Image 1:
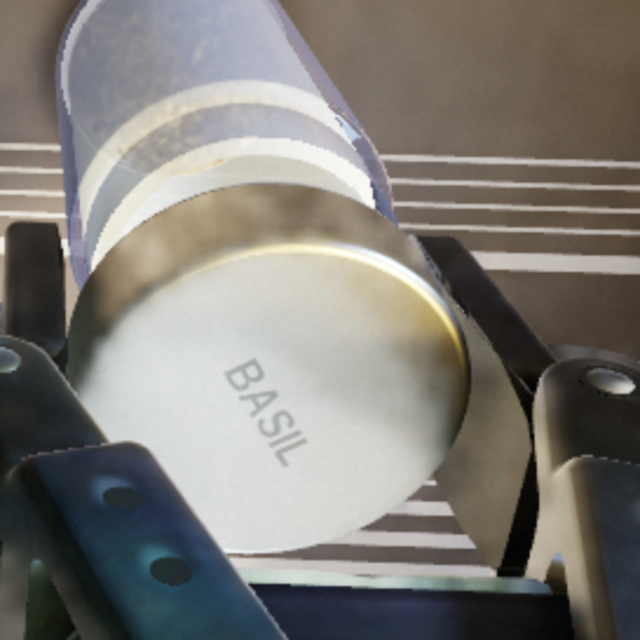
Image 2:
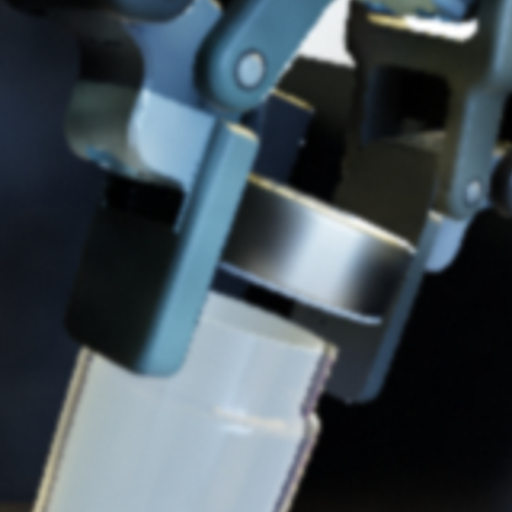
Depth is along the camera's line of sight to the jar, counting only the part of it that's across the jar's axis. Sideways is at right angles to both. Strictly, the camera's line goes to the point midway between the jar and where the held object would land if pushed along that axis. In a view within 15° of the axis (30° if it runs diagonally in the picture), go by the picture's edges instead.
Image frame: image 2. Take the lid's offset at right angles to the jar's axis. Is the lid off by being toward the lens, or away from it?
Toward the lens, 3 mm.
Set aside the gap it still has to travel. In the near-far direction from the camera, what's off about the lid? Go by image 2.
It's too near the camera.
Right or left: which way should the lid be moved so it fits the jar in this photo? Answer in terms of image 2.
left
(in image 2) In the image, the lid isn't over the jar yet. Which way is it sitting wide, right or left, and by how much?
Right, 2 mm
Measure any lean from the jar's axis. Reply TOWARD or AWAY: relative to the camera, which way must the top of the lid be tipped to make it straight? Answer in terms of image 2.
AWAY
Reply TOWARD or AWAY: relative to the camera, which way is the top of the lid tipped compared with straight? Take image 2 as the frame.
TOWARD
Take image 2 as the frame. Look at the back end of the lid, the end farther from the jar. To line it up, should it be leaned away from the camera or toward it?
Away
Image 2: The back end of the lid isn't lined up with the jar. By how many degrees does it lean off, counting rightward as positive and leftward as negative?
+3°
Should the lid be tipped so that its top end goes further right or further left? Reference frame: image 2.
left
